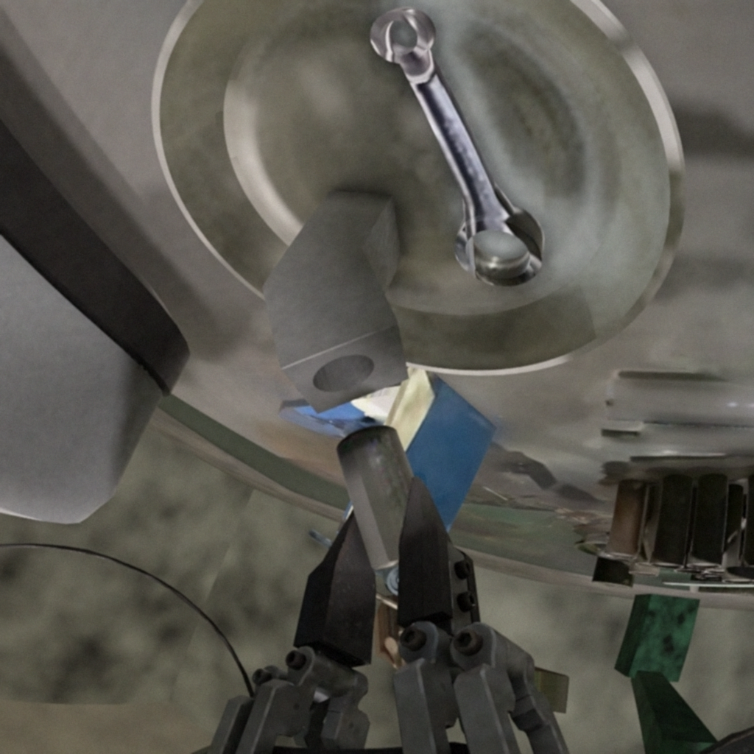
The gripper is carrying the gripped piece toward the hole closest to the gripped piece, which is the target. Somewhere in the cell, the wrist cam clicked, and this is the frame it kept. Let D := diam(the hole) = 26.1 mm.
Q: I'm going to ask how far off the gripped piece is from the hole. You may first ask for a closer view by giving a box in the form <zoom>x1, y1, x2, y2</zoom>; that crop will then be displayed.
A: <zoom>200, 350, 470, 620</zoom>
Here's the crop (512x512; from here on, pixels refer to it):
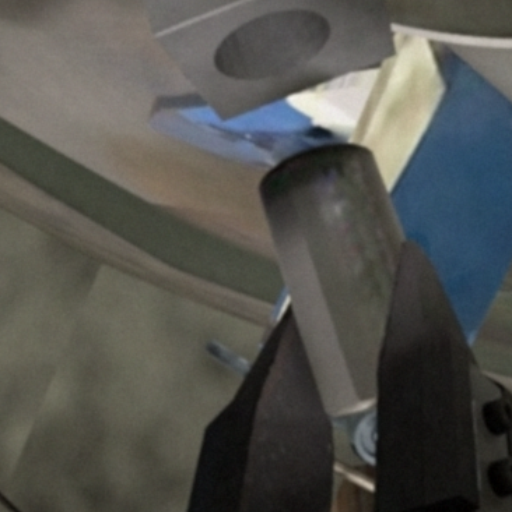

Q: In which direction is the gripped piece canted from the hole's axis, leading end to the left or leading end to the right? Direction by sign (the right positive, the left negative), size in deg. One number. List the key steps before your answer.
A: Leading end at (315, 171)
30 mm back along its center line: (363, 312)
If it were straight, that would be at (367, 313)
The difference has a component of 3.3 px to the left
At about 5.48 px/mm, that's 3.3 / 5.48 = 0.6 mm
Its back end leans asin(0.6 / 30) = 1° that way, so its leading end points to the right
Final answer: 1

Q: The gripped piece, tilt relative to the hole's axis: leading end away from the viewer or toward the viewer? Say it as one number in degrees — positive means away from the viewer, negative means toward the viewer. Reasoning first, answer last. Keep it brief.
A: If it were straight, the gripped piece would be seen about 70° from end-on
It's seen about 66° from end-on
Its back end leans 70 - 66 = 4° toward the viewer, so its leading end points away from the viewer
Final answer: 4

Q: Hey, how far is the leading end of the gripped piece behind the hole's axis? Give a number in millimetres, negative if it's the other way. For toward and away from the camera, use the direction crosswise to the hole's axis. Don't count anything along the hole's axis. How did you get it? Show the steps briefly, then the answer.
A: Leading end at (315, 171), hole at (272, 46)
Gap along the axis ≈ 30.1 mm
Pushed straight in, it lands at (271, 46)
Its miss has a component of 0.6 px toward the viewer
Scale that way ≈ 2.34 px/mm
Offset = 0.6 / 2.34 = 0.3 mm
Final answer: -0.3
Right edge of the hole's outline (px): (330, 26)
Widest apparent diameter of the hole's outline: 122 px
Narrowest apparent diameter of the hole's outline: 62 px
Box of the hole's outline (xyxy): [213, 9, 330, 80]
